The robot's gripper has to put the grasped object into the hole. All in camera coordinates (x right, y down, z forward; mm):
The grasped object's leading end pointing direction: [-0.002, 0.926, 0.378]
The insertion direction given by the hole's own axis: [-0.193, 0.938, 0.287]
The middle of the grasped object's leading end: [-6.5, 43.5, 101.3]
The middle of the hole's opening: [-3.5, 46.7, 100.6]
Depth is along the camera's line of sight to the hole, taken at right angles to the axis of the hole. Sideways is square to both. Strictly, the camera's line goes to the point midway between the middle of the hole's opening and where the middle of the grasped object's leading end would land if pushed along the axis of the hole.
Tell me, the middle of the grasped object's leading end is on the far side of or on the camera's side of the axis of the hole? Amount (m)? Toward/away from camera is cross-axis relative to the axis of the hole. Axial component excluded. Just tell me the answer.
Far side, 0.0011 m

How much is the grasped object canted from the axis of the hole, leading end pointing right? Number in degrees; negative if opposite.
10.3

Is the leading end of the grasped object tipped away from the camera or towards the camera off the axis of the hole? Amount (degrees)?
Away, 6.5°

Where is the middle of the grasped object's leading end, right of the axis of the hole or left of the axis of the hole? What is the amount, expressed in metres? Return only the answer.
Left, 0.0037 m
